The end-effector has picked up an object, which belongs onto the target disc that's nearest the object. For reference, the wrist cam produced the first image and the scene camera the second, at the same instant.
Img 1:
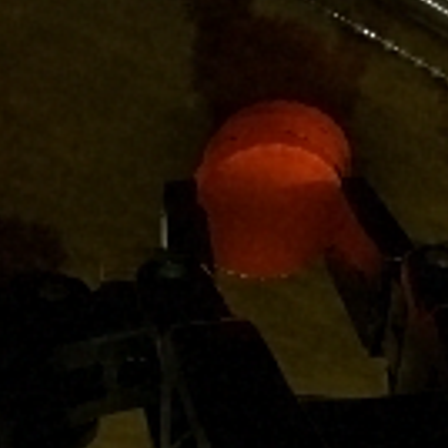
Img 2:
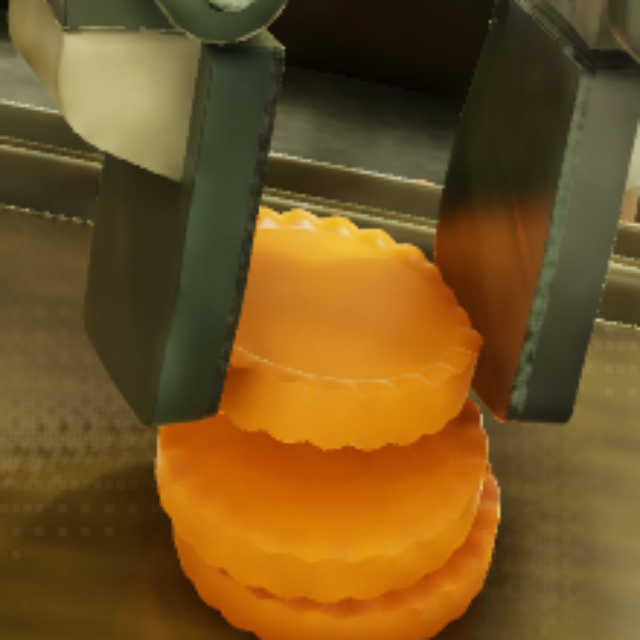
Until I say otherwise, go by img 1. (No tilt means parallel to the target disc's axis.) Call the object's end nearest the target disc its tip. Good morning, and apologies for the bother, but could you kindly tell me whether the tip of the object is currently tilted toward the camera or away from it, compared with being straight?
Away
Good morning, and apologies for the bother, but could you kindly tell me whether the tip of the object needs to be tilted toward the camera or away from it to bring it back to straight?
Toward
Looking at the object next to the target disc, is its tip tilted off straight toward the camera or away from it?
Its tip is tilted off away from the camera.
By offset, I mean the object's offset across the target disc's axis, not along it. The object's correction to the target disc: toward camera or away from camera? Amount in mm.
Away from camera, 3.8 mm.
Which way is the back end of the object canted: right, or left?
It's canted right.
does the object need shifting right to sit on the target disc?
yes
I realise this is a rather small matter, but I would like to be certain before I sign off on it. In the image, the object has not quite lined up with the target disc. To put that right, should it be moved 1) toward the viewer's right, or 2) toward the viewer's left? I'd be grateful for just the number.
1
